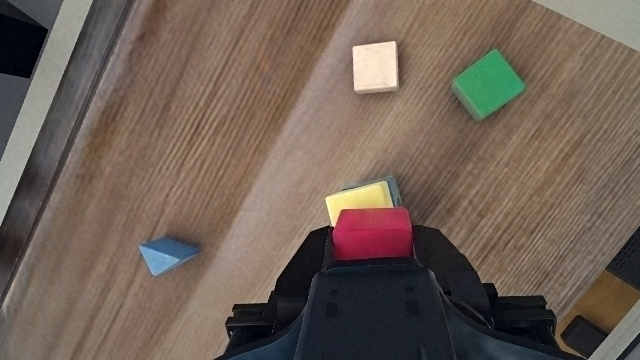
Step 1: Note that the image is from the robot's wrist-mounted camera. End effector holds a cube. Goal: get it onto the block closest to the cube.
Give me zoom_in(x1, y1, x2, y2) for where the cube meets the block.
zoom_in(250, 70, 540, 360)
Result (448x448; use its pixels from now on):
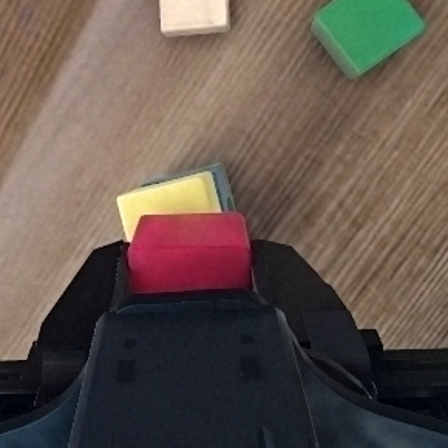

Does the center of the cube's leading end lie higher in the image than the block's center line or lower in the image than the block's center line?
Higher

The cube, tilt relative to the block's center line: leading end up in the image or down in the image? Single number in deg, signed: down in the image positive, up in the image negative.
-10

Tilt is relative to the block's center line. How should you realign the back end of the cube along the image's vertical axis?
Tilt it up

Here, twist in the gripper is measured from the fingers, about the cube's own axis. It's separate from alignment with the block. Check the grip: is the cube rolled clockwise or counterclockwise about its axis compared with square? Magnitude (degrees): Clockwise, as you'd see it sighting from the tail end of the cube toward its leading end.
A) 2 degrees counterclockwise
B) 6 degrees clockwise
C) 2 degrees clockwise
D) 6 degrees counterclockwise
C

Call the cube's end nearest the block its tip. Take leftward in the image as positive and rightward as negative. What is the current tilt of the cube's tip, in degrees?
7°

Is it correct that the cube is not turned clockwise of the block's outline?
No
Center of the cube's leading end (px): (193, 259)
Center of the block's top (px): (180, 276)
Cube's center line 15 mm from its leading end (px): (193, 280)
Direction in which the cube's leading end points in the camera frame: [0.15, -0.24, 0.96]
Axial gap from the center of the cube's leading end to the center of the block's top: 10.8 mm
